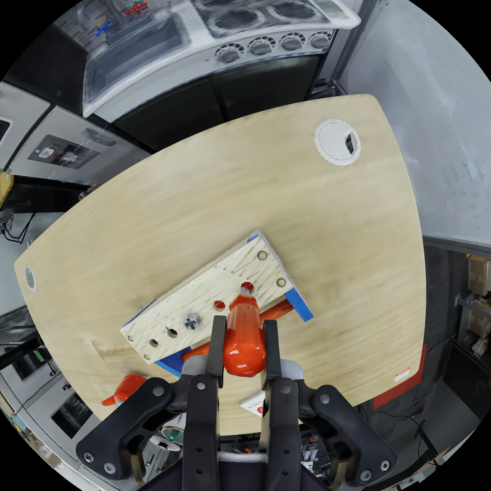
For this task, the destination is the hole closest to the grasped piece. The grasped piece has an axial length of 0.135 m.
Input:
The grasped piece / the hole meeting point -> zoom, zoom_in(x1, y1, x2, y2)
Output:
zoom_in(200, 240, 300, 340)
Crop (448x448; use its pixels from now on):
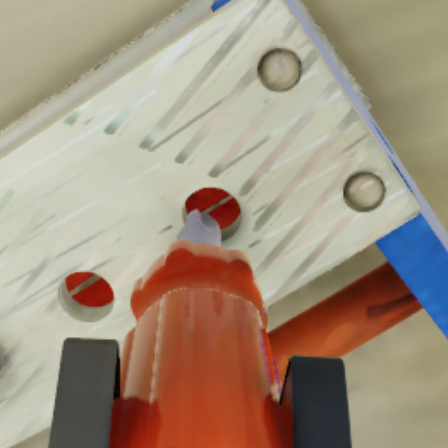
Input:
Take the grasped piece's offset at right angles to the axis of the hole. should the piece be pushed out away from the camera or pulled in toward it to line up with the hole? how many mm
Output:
pulled in toward the camera, 0.8 mm
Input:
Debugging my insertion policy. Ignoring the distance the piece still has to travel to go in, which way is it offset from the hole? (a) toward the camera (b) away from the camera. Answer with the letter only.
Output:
b
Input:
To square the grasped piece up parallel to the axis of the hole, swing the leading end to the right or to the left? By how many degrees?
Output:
Right, 3°
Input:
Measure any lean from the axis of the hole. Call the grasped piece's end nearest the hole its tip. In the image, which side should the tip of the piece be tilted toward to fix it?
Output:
Right
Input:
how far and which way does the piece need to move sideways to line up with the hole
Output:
3.0 mm right
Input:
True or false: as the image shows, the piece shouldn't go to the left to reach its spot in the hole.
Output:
True
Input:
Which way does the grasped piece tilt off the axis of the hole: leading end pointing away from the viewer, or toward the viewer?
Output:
Away
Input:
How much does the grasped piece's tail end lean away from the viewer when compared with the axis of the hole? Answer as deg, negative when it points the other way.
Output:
-5
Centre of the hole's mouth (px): (211, 215)
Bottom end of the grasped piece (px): (198, 218)
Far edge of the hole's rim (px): (207, 242)
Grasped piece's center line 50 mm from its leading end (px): (200, 290)
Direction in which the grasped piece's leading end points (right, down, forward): [-0.01, -0.07, 1.00]
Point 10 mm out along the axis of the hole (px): (209, 229)
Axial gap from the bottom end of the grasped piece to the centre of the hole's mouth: 1.7 mm
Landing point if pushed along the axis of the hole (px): (198, 216)
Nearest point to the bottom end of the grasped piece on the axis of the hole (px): (211, 217)
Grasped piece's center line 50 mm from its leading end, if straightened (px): (182, 306)
